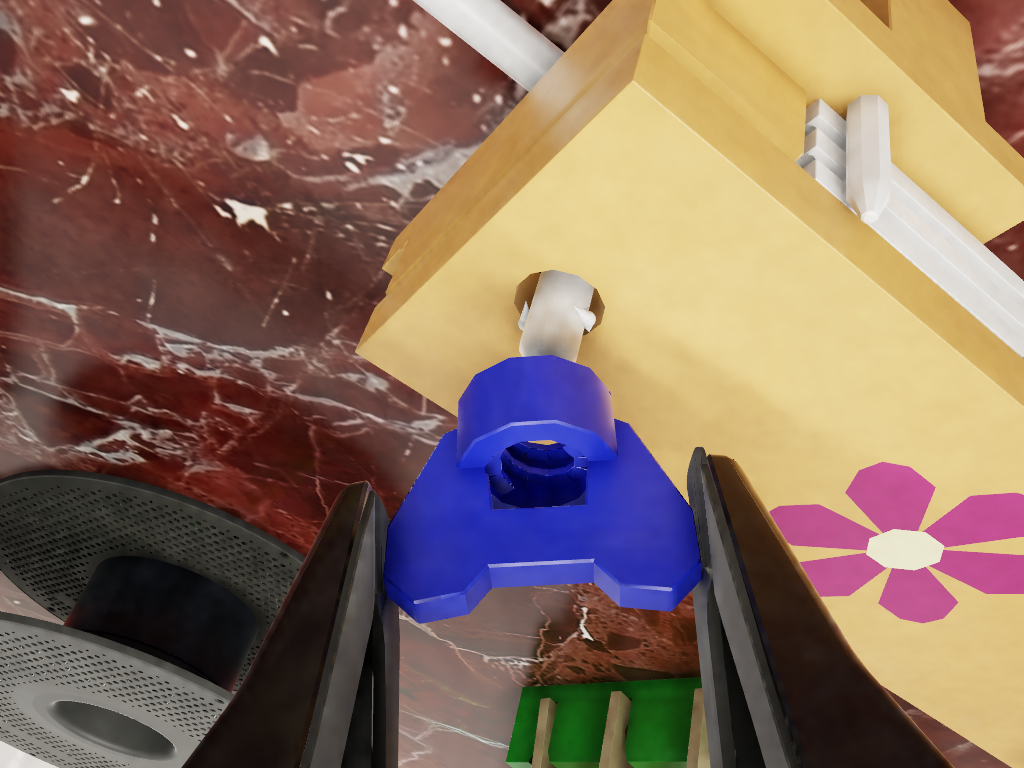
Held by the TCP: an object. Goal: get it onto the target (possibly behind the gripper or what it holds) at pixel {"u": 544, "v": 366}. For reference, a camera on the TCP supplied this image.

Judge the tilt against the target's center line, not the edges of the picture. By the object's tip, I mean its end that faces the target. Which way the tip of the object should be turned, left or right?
It should be turned to the right.
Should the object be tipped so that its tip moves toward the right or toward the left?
Its tip should move toward the right.
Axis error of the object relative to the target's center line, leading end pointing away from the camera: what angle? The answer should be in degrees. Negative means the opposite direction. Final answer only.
5.4
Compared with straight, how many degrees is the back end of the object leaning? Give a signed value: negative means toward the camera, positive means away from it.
-5.4°
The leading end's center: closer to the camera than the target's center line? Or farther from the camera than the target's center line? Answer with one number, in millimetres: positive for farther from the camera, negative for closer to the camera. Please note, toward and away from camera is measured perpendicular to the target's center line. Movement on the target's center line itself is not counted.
-4.7
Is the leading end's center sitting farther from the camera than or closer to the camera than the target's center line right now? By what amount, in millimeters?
4.7 mm closer
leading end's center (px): [535, 407]
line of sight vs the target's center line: 48.8°
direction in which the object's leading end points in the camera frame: [-0.01, -0.72, 0.70]
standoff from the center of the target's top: 11.9 mm
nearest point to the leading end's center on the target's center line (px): [527, 426]
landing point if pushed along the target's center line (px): [552, 346]
